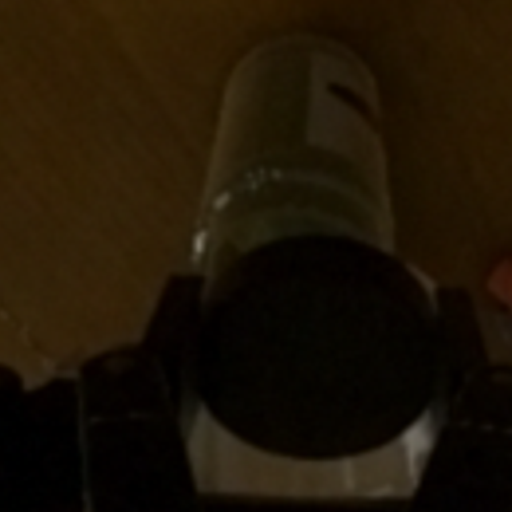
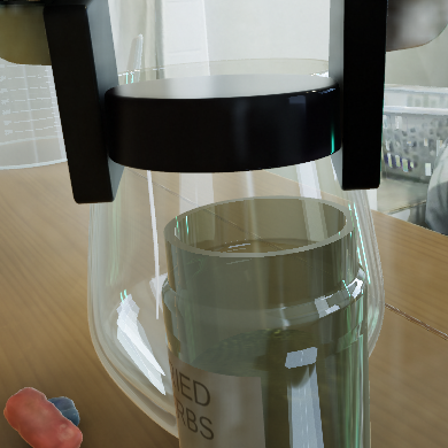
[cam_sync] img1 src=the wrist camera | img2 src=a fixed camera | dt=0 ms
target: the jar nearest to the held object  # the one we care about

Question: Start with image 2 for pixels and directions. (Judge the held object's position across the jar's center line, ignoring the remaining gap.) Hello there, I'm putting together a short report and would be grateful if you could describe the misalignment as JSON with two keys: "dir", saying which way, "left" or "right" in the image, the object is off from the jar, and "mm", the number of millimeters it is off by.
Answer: {"dir": "left", "mm": 5.5}
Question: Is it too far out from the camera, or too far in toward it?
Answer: Too far in toward the camera, 1.9 mm.
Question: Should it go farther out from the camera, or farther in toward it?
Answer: Farther out from the camera, 1.9 mm.
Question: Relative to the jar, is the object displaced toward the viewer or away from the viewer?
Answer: Toward the viewer
